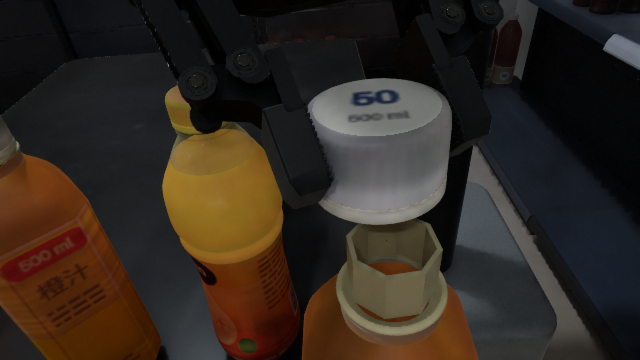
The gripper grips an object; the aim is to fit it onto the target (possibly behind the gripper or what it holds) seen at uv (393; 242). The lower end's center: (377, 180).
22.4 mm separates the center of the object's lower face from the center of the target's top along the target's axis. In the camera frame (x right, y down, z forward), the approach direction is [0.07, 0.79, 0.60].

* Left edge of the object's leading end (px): (312, 180)
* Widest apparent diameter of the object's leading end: 134 px
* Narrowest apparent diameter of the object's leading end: 79 px
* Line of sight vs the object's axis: 53.6°
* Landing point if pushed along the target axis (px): (376, 244)
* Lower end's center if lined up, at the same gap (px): (396, 178)
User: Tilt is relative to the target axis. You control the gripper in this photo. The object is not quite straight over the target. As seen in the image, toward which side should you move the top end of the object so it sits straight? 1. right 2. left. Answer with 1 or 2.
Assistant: 1
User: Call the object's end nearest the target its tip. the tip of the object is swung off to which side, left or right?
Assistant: right
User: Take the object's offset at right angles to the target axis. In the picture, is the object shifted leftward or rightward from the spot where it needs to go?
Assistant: It's shifted leftward.
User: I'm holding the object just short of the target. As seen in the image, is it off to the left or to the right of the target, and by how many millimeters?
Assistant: To the left, 5 mm
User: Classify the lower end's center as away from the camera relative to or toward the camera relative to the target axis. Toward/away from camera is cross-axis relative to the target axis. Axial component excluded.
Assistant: Toward
